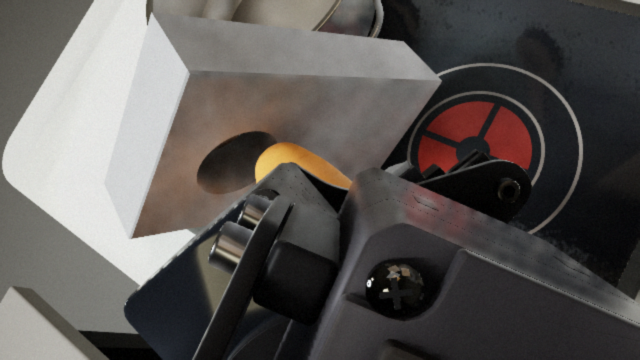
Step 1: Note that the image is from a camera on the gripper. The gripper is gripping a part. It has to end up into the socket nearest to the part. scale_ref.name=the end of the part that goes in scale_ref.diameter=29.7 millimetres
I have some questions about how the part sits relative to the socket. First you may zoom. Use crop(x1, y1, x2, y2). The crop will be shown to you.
crop(130, 0, 370, 240)
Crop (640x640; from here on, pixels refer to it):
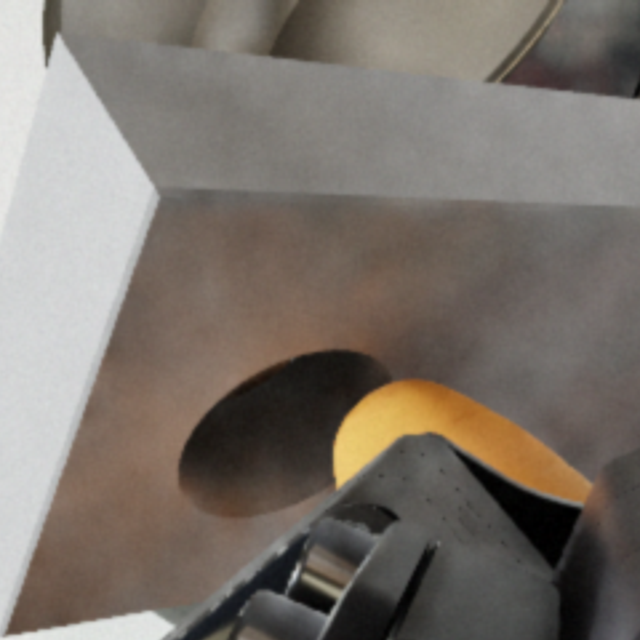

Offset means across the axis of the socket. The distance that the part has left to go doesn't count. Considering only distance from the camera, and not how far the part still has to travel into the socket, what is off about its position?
It is too close to the camera

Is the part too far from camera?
No

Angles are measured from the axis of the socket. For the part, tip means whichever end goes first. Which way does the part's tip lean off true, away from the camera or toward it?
Toward

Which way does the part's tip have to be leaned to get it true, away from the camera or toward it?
Away

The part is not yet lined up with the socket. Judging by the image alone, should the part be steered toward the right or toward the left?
Toward the left

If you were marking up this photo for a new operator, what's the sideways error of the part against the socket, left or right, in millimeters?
Right, 11 mm

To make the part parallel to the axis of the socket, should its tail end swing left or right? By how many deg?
4 deg left

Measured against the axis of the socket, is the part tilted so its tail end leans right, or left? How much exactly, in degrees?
4 deg right
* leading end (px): (368, 399)
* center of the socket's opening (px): (290, 437)
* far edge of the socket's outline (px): (326, 488)
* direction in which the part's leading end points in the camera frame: [-0.60, -0.79, 0.16]
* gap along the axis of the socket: 3 mm
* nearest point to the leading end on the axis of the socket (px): (300, 453)
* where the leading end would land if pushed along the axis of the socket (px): (357, 383)
